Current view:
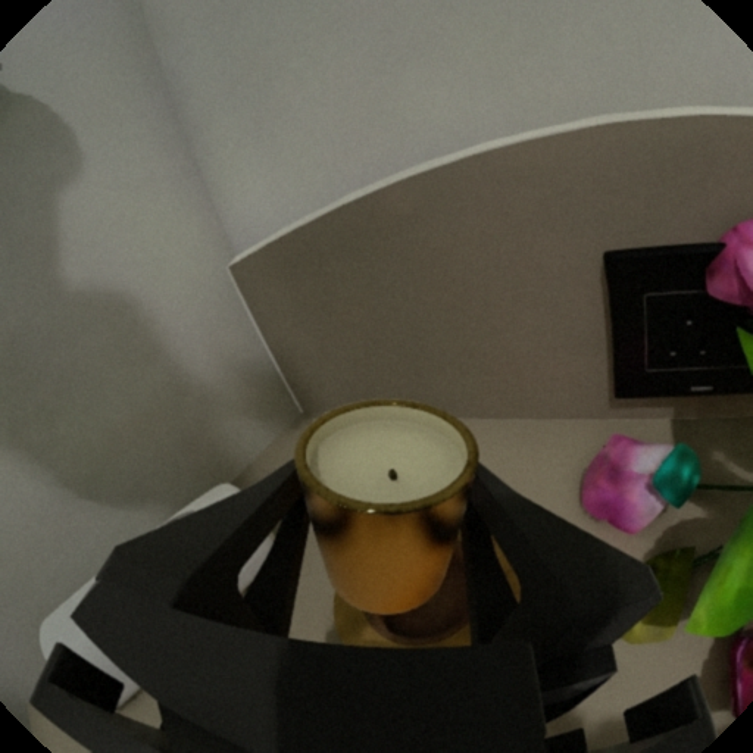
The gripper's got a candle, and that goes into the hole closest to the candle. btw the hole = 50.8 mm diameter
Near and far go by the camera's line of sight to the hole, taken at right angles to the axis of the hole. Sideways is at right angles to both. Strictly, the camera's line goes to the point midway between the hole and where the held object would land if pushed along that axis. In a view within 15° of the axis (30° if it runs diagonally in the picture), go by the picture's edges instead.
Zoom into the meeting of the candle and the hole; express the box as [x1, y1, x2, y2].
[210, 430, 520, 740]
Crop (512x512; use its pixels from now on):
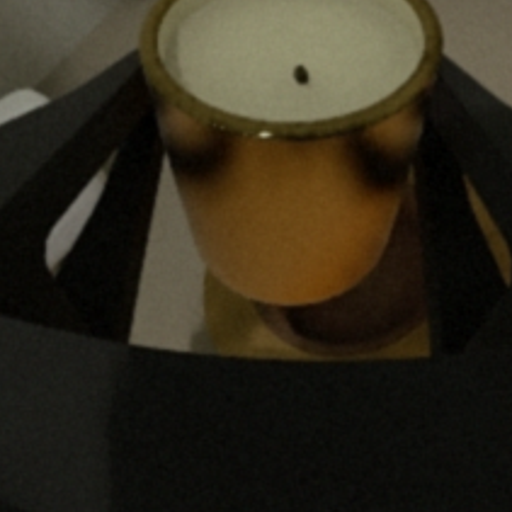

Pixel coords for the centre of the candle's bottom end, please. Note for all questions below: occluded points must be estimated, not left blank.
(290, 224)

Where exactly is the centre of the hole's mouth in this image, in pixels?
(349, 259)

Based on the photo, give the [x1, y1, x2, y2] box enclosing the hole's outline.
[261, 183, 442, 343]

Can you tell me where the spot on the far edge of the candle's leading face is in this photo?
(253, 160)

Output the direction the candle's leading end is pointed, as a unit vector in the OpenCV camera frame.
[0.02, 0.90, 0.43]

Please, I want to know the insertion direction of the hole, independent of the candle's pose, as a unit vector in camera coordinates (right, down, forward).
[0.36, 0.84, 0.41]

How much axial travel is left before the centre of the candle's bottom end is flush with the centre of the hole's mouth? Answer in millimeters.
24.5 mm

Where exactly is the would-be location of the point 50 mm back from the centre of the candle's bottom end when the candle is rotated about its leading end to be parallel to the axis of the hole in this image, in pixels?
(198, 91)

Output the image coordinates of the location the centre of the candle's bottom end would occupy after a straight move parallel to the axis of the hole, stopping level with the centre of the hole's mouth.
(321, 265)

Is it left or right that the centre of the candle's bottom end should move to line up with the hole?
Right

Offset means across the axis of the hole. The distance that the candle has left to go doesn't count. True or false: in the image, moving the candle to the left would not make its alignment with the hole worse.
False

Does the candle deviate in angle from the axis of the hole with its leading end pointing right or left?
Left

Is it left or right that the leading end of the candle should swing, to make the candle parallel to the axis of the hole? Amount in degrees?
Right, 19°
